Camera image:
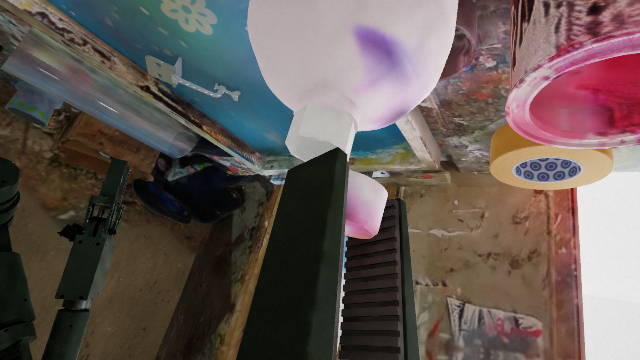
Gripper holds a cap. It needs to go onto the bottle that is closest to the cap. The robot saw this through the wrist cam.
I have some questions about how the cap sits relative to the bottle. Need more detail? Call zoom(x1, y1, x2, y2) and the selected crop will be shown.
zoom(250, 80, 470, 300)
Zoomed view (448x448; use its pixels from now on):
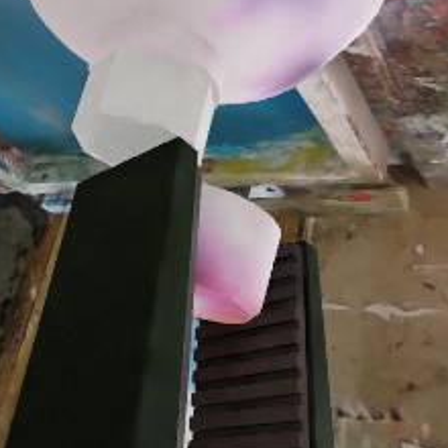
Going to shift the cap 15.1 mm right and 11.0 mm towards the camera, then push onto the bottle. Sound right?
No. That move goes the wrong way. Swing the cap's back end 5 degrees right, pivoting on its leading end. Move the cap 15.1 mm left and 11.0 mm towards the camera. Then push it straight on.
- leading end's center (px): (208, 215)
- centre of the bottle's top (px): (135, 149)
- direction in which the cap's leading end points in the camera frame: [0.32, -0.88, 0.34]
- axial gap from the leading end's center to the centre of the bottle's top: 4.2 mm
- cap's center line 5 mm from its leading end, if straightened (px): (202, 241)
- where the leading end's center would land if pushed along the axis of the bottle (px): (213, 194)
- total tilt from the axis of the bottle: 5 degrees
